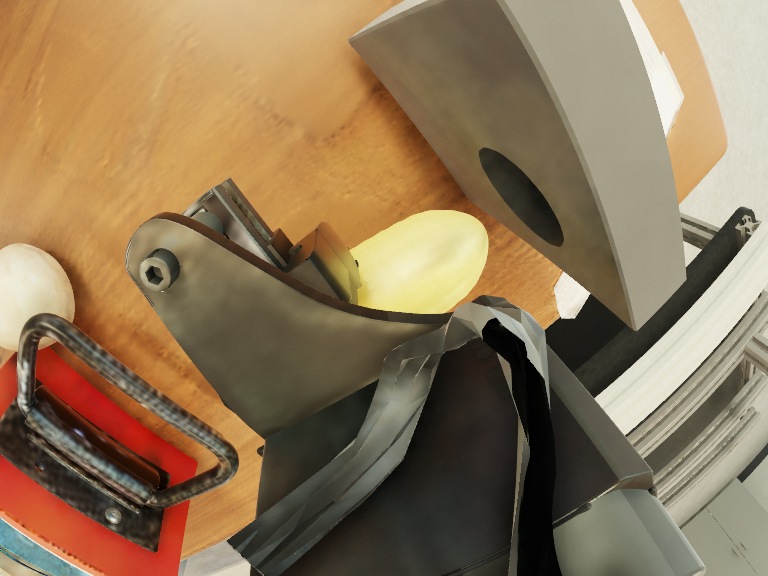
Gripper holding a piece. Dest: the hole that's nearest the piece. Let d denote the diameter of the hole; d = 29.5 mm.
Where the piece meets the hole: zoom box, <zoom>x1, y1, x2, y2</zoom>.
<zoom>250, 60, 610, 420</zoom>
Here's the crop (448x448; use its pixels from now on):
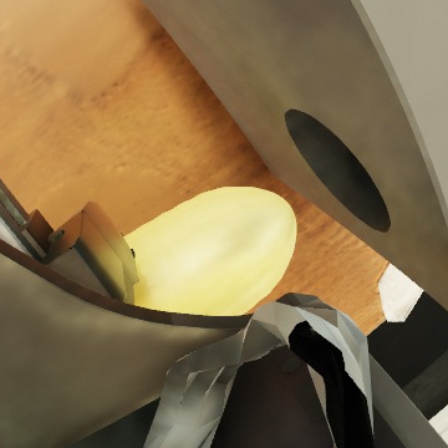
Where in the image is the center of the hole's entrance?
(336, 171)
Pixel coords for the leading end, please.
(290, 206)
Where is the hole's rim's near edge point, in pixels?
(355, 155)
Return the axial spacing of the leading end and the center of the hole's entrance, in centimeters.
0.91 cm
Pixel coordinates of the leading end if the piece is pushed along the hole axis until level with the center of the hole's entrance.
(320, 180)
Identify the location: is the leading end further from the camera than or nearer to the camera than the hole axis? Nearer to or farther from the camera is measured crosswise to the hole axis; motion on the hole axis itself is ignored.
Further
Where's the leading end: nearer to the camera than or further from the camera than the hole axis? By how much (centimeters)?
Further, 1.49 cm
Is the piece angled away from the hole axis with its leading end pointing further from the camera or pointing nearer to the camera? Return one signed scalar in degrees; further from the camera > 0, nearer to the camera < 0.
-3
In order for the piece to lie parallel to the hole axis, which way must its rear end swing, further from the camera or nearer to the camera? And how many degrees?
Nearer, 3°
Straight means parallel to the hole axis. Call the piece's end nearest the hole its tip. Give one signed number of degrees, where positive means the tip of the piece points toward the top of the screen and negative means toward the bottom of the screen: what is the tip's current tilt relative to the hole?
-6
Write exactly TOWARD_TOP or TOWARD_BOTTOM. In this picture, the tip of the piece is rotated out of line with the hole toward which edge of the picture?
TOWARD_BOTTOM
